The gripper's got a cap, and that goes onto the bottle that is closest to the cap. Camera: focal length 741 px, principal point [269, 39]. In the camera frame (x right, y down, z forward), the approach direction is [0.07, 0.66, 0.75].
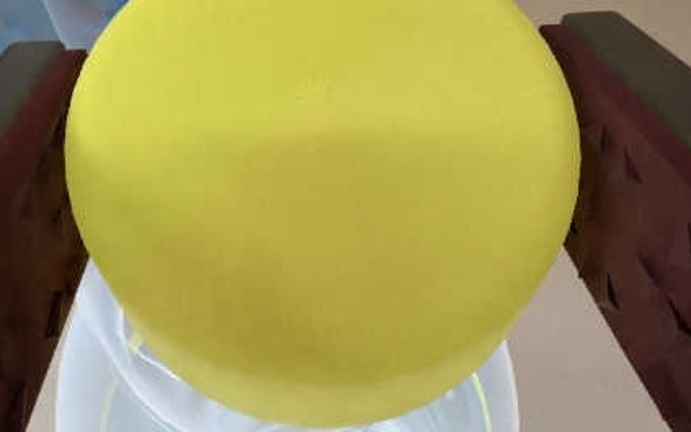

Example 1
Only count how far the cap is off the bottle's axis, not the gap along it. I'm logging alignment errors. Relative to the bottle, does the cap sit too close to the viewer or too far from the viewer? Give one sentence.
It sits too close to the viewer.

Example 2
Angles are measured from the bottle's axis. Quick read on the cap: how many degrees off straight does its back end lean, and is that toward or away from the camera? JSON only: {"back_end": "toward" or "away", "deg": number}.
{"back_end": "toward", "deg": 5}

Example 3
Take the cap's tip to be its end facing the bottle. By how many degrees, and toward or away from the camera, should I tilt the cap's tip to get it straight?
5 degrees, toward the camera.
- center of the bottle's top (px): [252, 205]
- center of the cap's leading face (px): [316, 191]
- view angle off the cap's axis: 24 degrees
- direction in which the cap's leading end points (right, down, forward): [0.05, 0.59, 0.81]
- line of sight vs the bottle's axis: 29 degrees
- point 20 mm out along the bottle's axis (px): [230, 79]
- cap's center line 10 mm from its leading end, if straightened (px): [313, 132]
